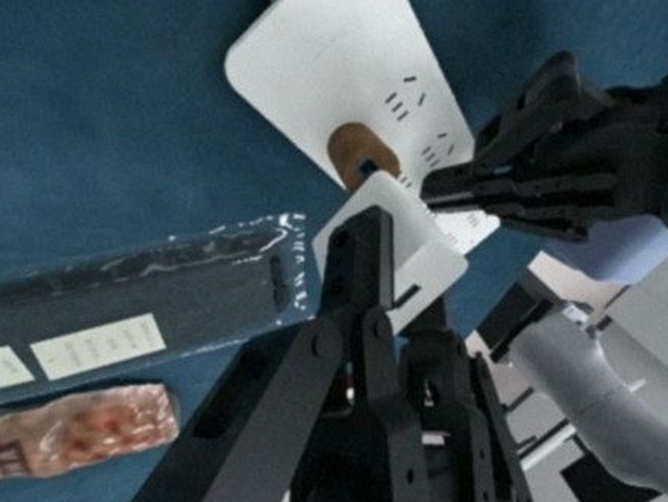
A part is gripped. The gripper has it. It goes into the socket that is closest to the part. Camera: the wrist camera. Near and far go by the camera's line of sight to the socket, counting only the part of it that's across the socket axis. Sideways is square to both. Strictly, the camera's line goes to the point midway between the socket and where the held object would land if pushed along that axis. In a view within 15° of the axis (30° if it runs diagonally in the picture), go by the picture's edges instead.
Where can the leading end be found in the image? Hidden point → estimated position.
[375, 180]
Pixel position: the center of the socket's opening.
[372, 174]
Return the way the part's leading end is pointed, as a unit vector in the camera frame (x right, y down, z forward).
[-0.38, -0.60, 0.70]
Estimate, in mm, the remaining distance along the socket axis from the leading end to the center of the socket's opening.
2.0 mm
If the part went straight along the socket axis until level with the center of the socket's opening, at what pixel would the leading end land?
[373, 178]
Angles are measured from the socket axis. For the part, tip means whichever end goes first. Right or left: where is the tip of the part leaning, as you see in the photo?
right
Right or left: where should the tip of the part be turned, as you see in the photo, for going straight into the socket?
left
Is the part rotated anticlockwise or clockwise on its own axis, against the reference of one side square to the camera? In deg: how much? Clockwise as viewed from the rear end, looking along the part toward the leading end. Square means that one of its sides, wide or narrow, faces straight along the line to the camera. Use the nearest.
16 deg anticlockwise
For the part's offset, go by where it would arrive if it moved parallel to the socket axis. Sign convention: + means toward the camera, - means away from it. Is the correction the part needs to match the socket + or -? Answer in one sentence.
The correction is +.
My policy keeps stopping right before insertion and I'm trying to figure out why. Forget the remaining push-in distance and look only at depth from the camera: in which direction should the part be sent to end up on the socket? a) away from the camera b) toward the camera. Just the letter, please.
b
